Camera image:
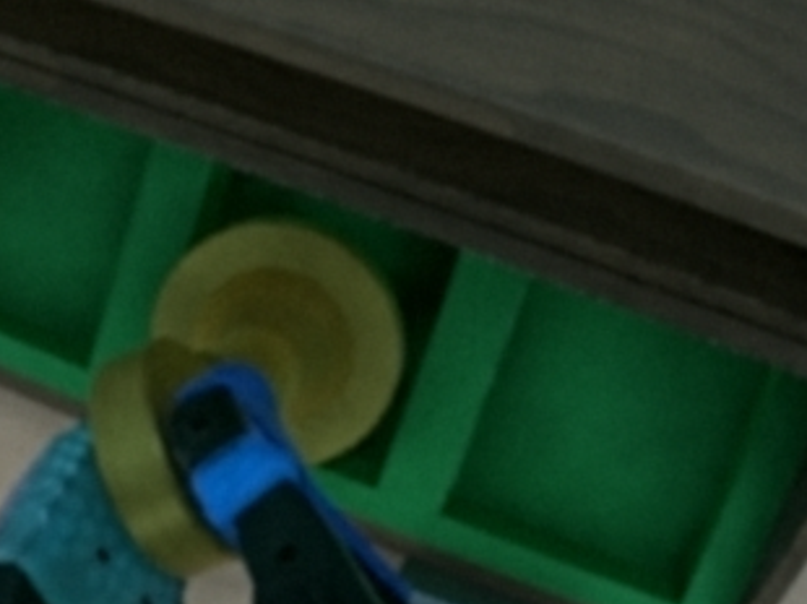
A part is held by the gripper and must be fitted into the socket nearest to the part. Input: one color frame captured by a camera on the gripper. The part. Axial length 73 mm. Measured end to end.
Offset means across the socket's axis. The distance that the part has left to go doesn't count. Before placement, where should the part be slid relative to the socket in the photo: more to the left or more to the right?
It should be slid more to the right.
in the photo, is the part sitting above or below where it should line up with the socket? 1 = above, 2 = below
2
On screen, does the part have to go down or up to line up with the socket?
Up
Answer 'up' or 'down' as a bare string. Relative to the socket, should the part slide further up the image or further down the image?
up
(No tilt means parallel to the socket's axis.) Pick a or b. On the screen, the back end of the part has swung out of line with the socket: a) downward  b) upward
a
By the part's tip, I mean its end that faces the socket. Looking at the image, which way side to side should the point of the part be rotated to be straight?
Right
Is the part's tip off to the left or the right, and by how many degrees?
The left, 4.7°
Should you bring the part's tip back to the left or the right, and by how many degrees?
The right, 4.7°
